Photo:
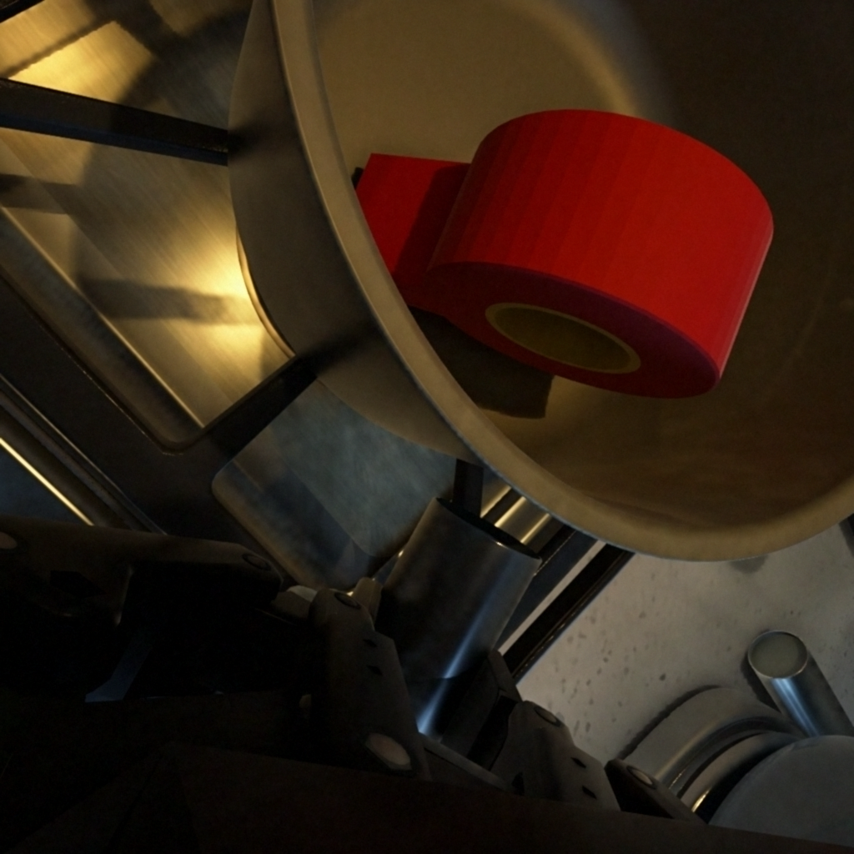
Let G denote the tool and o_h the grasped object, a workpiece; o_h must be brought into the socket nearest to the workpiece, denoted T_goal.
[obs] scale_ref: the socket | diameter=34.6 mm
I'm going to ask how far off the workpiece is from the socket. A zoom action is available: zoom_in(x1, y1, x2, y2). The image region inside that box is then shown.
zoom_in(220, 190, 750, 720)
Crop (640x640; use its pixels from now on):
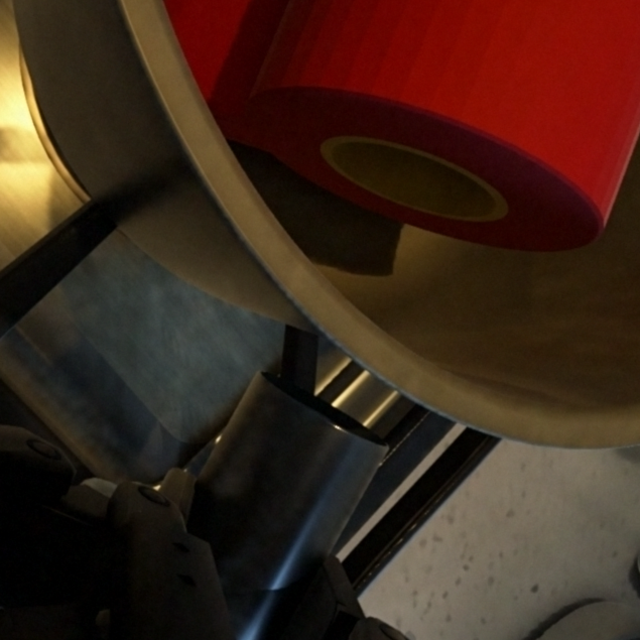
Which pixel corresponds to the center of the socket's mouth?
(411, 181)
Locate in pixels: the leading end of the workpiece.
(322, 407)
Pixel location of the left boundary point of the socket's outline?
(331, 153)
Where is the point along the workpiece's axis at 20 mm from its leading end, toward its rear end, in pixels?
(275, 491)
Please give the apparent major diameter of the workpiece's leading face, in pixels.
152 px
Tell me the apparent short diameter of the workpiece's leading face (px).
16 px
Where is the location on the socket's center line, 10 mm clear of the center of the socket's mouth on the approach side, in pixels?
(393, 226)
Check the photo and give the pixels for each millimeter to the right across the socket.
5.0
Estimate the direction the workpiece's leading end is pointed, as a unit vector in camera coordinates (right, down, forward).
[0.49, -0.87, -0.01]
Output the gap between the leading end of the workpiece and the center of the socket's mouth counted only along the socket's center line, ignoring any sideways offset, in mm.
49.1 mm
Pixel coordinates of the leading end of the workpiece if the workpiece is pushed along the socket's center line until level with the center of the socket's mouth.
(407, 192)
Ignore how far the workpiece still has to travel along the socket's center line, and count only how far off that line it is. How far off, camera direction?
7.9 mm too far from the camera.
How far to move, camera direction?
7.9 mm toward the camera.
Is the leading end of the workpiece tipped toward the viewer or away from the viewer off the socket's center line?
toward
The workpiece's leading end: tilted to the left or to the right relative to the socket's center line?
right
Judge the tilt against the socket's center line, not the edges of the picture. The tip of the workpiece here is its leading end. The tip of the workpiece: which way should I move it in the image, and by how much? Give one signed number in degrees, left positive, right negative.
8°
